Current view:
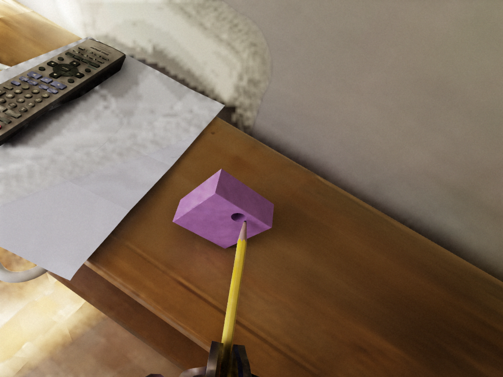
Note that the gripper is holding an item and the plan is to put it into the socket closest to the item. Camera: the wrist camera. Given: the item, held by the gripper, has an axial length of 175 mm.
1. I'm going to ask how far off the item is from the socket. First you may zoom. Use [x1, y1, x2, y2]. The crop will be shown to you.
[190, 190, 290, 290]
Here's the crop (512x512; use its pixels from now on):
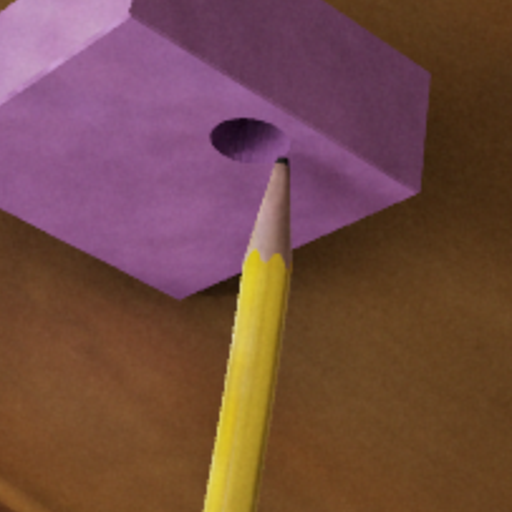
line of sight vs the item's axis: 70°
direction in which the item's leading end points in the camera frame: [0.14, -0.88, 0.45]

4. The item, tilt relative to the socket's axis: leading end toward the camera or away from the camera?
toward

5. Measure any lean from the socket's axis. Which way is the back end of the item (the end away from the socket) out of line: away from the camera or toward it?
Away from the camera
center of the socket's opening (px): (250, 141)
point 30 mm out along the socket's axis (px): (216, 323)
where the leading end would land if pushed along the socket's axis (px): (284, 148)

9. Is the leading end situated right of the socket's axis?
yes

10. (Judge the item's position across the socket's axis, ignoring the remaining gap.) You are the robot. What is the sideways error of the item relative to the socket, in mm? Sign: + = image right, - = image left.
+5 mm
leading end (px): (283, 156)
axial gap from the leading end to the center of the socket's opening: 1 mm
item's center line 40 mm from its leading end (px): (240, 428)
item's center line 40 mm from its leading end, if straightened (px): (241, 409)
